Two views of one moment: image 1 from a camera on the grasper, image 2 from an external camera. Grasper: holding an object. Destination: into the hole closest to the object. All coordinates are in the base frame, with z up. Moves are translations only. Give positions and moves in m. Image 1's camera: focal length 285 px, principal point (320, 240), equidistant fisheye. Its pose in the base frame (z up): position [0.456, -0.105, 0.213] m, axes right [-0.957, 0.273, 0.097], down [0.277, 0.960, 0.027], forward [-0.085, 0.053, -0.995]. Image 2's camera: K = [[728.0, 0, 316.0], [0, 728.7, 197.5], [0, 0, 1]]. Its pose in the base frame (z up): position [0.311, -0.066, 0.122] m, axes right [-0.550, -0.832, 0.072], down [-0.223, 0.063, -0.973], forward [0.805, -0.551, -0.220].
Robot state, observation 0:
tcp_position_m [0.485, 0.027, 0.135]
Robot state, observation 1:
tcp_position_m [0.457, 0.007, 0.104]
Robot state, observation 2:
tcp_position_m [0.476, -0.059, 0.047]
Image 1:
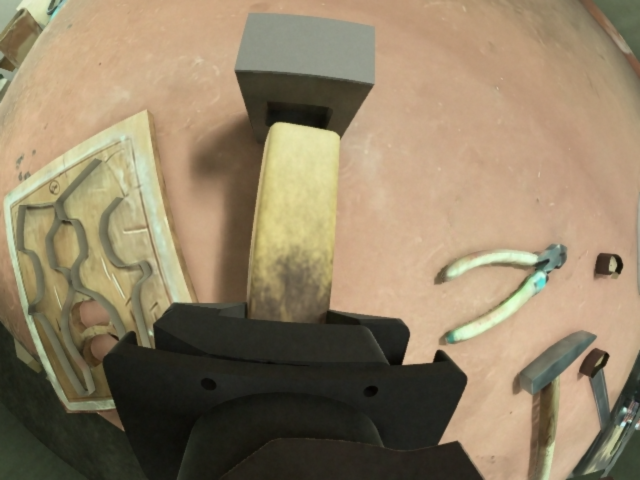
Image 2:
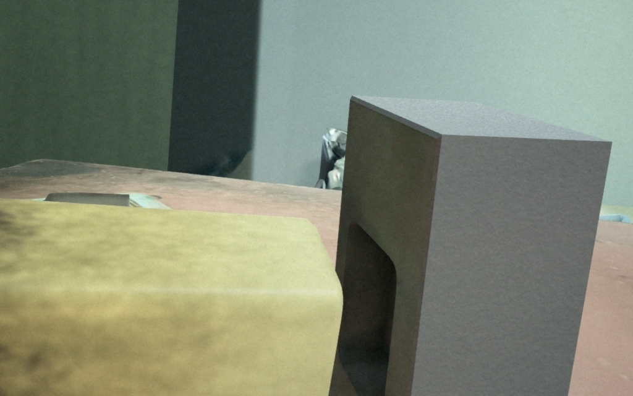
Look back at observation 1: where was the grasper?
[0.457, 0.007, 0.104]

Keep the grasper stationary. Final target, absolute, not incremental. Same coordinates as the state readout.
[0.476, -0.059, 0.047]
